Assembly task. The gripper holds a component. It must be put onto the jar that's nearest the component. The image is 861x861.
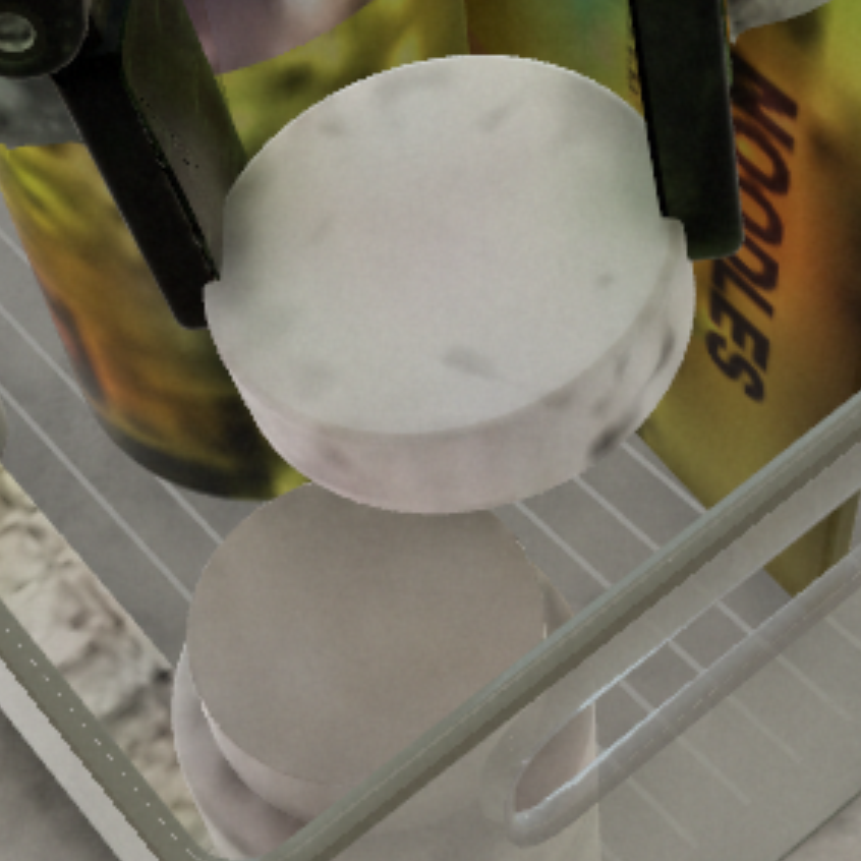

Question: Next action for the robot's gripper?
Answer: Swing the component's tail end 7° right and 2° away from the camera, pivoting on its bottom. Move the component 16 mm left and 14 mm toward the camera. Then slide it straight on.
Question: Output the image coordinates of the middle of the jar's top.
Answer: [362, 620]
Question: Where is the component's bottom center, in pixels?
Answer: [459, 315]
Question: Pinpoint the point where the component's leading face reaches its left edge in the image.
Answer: [240, 370]
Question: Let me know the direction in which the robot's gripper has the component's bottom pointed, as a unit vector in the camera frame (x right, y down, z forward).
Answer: [0.28, 0.50, 0.82]
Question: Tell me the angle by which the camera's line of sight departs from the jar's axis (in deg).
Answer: 30
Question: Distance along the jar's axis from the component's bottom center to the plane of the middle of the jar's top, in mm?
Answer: 35 mm
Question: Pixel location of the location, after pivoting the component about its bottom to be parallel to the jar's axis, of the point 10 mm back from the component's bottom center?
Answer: [452, 251]
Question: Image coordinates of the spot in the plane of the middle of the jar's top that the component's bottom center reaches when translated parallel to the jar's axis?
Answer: [481, 498]
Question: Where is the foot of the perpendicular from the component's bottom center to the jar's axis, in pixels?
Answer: [321, 449]
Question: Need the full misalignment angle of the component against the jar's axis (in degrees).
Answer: 7
